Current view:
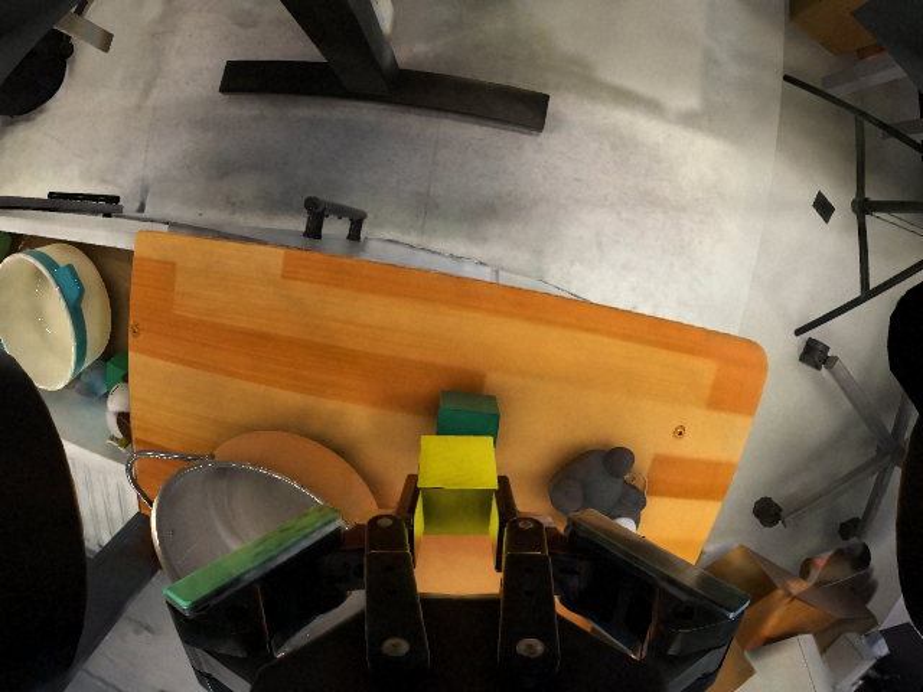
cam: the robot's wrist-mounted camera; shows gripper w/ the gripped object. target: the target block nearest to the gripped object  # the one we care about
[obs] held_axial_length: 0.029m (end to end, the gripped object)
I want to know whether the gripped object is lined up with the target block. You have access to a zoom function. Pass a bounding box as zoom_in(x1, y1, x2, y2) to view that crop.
zoom_in(350, 360, 520, 530)
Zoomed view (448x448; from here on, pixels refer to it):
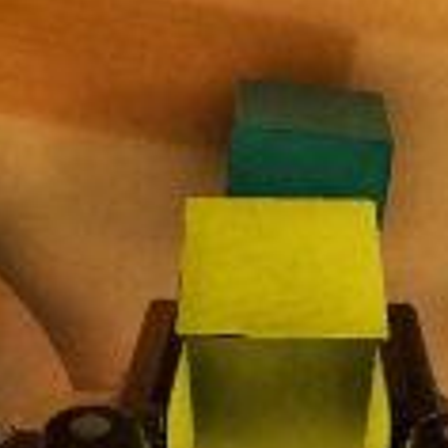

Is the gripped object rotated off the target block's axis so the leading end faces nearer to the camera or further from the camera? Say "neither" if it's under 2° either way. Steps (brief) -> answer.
Leading end at (278, 264)
20 mm back along its center line: (279, 356)
If it were straight, that would be at (276, 324)
The difference has a component of 35.5 px further from the camera
At about 5.84 px/mm, that's 35.5 / 5.84 = 6.1 mm
Its rear end leans asin(6.1 / 20) = 18° that way, so its leading end points nearer to the camera
Final answer: nearer

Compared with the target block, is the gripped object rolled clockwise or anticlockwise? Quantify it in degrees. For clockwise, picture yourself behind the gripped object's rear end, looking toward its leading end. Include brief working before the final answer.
Across its leading end, its midline runs from (188, 262) to (368, 264)
Matched to the target block, that would run from (188, 257) to (367, 270)
So it's rolled about 5° anticlockwise
Final answer: anticlockwise, 5°

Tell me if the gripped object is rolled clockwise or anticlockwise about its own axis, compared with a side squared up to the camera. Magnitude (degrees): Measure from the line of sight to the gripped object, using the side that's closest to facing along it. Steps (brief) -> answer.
Across its leading end, its midline runs from (188, 262) to (368, 264)
Square to the camera, that would run from (188, 265) to (368, 262)
So it's rolled about 2° clockwise
Final answer: clockwise, 2°

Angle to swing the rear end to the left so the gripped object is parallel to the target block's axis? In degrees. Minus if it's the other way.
1

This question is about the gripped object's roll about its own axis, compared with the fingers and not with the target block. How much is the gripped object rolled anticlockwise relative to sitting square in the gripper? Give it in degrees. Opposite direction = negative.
0
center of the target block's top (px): (304, 209)
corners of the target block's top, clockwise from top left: (231, 123), (396, 142), (373, 289), (215, 272)
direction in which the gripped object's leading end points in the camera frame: [-0.02, -0.49, 0.87]
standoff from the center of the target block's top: 26.0 mm
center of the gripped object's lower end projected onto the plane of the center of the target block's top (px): (280, 201)
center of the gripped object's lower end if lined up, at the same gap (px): (305, 273)
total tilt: 18°
